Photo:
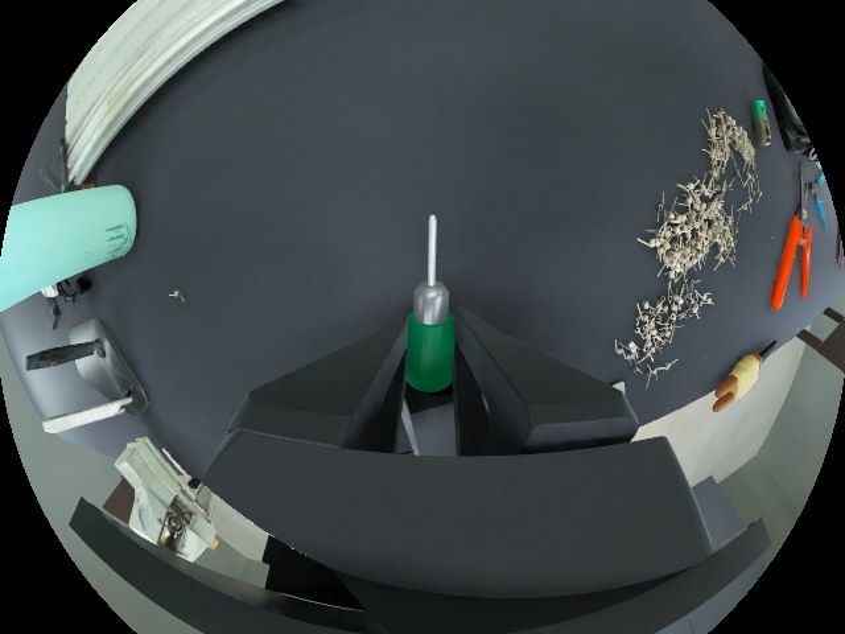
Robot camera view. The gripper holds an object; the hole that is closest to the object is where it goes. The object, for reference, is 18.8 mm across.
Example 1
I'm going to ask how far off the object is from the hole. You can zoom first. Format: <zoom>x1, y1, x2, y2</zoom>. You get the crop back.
<zoom>290, 200, 570, 480</zoom>
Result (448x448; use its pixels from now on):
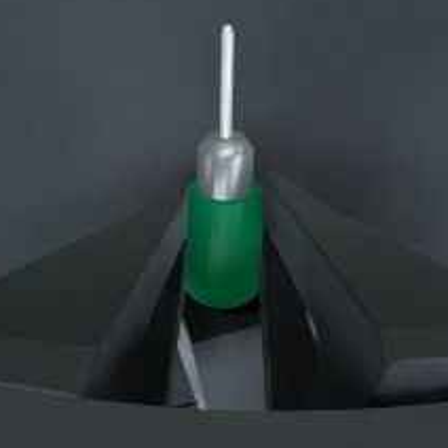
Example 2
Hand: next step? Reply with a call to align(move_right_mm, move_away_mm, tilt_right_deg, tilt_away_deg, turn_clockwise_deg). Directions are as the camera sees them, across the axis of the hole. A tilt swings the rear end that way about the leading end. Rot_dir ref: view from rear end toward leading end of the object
align(5.1, -0.8, -8, 3, 0)
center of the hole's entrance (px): [243, 289]
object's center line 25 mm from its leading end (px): [224, 195]
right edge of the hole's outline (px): [282, 283]
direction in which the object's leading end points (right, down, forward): [-0.01, 0.90, 0.43]
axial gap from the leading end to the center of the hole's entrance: 1 mm
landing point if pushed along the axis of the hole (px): [223, 290]
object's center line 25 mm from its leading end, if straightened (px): [208, 194]
